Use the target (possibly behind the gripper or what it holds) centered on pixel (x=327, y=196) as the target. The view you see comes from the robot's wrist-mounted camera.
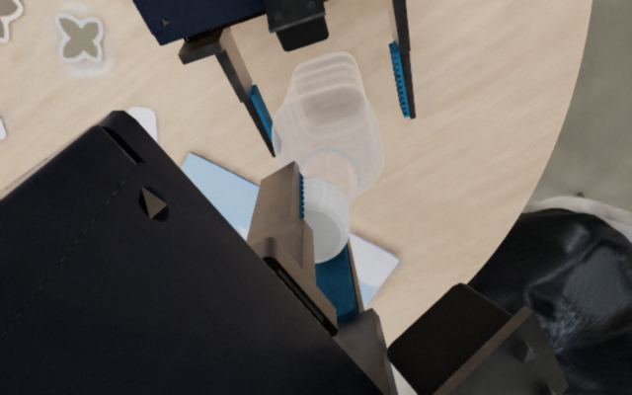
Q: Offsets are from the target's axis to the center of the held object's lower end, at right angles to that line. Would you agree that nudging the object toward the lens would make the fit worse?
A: No

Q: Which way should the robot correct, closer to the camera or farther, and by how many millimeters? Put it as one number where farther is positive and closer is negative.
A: -2.6 mm

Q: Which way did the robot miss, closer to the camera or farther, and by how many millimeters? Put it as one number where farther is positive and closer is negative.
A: +2.6 mm

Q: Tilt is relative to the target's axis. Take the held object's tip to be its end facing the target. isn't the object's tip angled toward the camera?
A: yes

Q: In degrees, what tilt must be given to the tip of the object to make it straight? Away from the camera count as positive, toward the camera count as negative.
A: +6°

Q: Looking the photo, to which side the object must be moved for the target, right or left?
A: Right

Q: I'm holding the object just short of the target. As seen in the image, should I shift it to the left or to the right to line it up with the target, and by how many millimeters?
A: To the right, 6.8 mm
